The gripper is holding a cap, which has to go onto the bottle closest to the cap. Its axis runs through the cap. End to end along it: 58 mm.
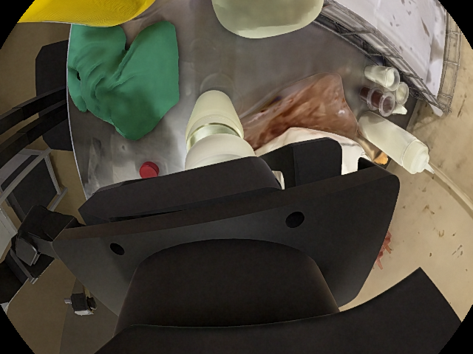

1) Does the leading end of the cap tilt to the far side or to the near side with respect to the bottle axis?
Near side
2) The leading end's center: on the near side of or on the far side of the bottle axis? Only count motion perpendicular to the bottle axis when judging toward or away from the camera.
Far side
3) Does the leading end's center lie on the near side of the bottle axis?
No
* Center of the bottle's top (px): [214, 150]
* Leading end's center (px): [220, 164]
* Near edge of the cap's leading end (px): [219, 133]
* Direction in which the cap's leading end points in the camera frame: [-0.14, -0.67, 0.73]
